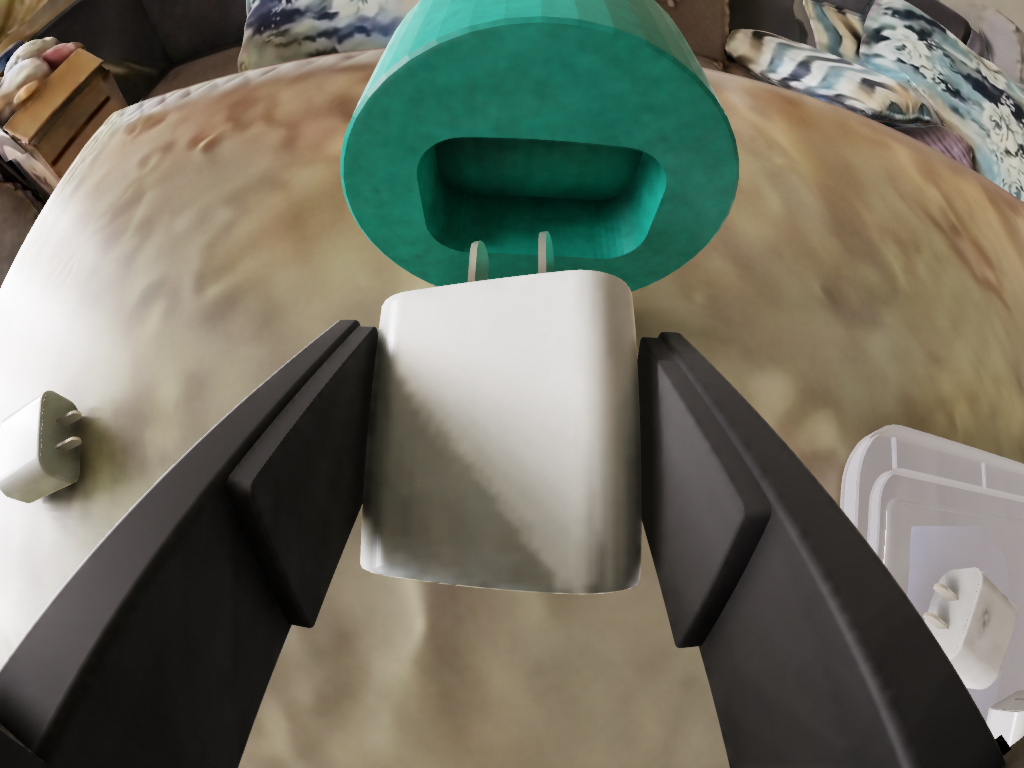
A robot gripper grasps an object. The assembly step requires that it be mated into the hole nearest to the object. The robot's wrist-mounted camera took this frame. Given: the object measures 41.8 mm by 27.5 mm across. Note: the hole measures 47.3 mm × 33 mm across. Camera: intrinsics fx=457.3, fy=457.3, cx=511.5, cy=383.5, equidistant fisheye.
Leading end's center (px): (512, 238)
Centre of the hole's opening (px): (540, 204)
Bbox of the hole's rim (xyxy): [416, 137, 666, 258]
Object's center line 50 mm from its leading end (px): (504, 521)
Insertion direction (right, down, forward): [0.03, -0.93, 0.37]
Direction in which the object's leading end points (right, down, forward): [0.03, -0.96, 0.26]
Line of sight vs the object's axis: 56°
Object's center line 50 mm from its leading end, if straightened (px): (502, 520)
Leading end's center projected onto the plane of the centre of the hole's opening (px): (514, 203)
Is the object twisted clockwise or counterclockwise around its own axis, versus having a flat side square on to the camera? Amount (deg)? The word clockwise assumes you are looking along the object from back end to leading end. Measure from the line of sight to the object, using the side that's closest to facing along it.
Counterclockwise, 18°
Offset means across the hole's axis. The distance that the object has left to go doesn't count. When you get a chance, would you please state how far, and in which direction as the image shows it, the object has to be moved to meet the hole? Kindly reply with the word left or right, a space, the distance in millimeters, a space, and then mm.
right 5.2 mm
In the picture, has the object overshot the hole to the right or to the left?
It has overshot to the left.
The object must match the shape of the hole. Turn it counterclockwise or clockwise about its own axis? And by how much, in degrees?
Clockwise, 18°
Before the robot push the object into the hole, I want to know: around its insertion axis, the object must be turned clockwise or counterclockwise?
Clockwise
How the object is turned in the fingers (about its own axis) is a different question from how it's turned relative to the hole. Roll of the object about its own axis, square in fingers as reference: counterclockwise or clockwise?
Counterclockwise
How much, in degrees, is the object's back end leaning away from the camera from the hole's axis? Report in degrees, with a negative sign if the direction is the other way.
6
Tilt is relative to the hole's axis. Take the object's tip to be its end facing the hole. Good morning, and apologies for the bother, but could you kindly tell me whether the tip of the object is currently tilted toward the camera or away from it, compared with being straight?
Toward
